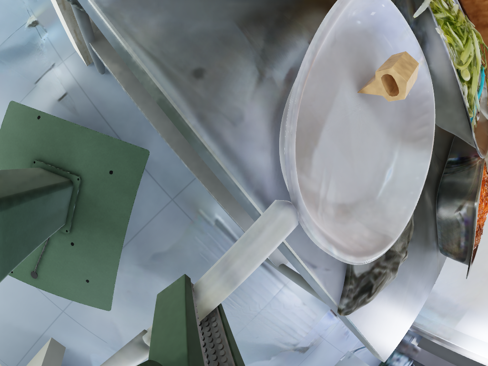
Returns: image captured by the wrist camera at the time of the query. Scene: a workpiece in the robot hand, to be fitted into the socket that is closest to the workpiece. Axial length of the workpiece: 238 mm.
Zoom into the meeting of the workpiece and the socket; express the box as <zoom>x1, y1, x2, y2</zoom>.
<zoom>170, 50, 460, 340</zoom>
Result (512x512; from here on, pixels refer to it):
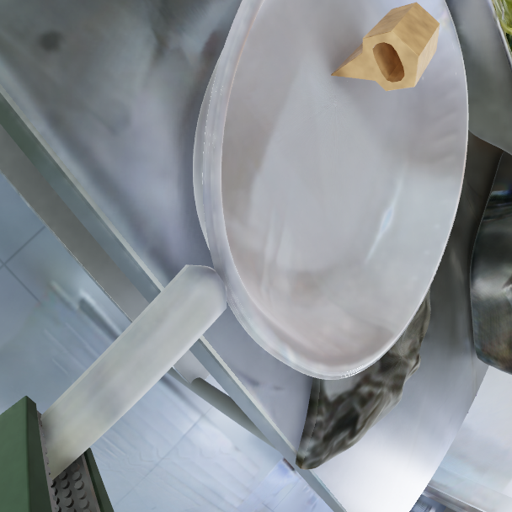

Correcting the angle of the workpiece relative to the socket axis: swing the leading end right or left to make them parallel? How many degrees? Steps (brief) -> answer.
Leading end at [215, 277]
50 mm back along its center line: [114, 381]
If it were straight, that would be at [113, 380]
The difference has a component of 1.4 px right
At about 3.04 px/mm, that's 1.4 / 3.04 = 0.5 mm
Its tail end leans asin(0.5 / 50) = 1° that way, so its leading end points left
Answer: right, 1°

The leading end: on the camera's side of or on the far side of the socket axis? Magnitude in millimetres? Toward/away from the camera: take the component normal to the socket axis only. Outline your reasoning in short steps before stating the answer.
Leading end at [215, 277], socket at [388, 62]
Gap along the axis ≈ 173.9 mm
Pushed straight in, it lands at [395, 63]
Its miss has a component of 3.1 px towards the camera
Scale that way ≈ 1.34 px/mm
Offset = 3.1 / 1.34 = 2.3 mm
Answer: camera's side, 2.3 mm
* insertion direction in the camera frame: [0.71, -0.65, 0.26]
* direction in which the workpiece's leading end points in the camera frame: [0.70, -0.66, 0.28]
